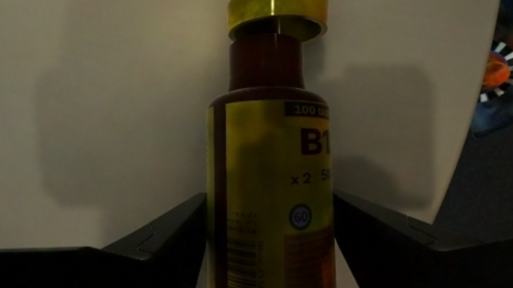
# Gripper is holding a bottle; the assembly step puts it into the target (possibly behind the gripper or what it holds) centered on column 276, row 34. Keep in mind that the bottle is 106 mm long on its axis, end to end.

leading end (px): (265, 49)
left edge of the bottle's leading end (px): (229, 51)
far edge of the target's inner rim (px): (276, 46)
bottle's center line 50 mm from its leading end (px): (268, 168)
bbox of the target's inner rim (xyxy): [234, 17, 321, 46]
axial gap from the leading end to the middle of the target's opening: 5.0 mm
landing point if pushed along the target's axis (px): (265, 37)
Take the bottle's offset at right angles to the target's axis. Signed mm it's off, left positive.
4.9 mm
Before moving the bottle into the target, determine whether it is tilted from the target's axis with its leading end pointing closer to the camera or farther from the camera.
farther
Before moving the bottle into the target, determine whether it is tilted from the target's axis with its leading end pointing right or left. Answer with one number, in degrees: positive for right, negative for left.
0
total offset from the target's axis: 5.9 mm
